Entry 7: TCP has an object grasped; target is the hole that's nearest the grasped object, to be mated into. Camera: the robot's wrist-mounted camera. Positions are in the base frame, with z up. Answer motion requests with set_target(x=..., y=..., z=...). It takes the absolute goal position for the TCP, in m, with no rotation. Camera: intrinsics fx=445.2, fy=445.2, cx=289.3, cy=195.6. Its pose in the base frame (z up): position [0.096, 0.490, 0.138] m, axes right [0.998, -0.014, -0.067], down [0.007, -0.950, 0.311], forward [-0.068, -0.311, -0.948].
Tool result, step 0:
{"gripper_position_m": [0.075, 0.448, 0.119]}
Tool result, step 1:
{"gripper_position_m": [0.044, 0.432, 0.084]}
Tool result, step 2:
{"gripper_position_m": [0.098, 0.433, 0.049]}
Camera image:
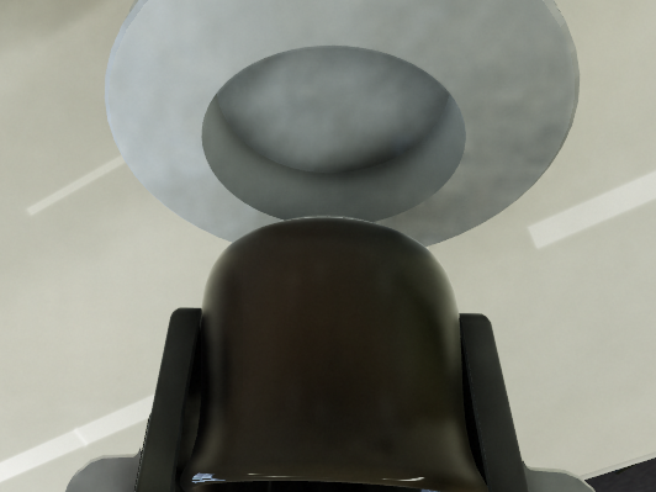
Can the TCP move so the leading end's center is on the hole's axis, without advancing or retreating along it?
set_target(x=0.099, y=0.452, z=0.062)
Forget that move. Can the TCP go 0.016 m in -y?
set_target(x=0.098, y=0.417, z=0.049)
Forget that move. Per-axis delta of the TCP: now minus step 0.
[0.023, -0.015, -0.070]
